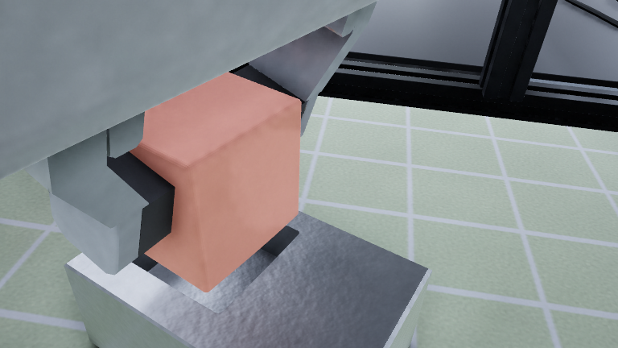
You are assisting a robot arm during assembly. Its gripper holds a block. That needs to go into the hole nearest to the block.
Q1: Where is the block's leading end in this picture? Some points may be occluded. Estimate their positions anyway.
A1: (203, 219)
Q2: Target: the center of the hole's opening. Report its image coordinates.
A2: (211, 242)
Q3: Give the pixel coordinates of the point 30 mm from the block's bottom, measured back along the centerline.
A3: (194, 115)
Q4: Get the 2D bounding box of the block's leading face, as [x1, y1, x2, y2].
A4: [99, 163, 299, 298]
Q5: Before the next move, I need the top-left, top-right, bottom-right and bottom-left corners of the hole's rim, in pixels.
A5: (115, 252), (205, 187), (300, 232), (220, 315)
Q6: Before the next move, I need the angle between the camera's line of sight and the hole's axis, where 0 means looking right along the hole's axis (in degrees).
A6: 47°
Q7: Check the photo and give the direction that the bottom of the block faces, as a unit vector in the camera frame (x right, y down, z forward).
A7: [-0.07, 0.80, 0.60]
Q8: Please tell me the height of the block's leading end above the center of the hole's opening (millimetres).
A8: 17.1 mm
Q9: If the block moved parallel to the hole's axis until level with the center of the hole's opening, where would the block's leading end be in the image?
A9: (208, 267)
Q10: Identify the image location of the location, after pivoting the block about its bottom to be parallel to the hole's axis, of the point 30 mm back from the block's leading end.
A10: (193, 114)
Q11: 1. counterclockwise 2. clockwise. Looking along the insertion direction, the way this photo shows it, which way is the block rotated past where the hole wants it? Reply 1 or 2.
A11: 2
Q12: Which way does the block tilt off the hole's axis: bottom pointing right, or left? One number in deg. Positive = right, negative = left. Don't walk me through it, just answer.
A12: 0
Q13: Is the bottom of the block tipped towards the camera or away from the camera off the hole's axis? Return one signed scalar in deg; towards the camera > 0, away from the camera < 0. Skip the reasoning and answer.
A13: -1
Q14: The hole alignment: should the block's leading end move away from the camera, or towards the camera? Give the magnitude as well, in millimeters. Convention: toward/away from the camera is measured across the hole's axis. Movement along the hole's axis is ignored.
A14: away, 9.6 mm
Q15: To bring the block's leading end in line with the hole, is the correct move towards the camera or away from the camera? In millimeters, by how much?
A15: away, 9.6 mm
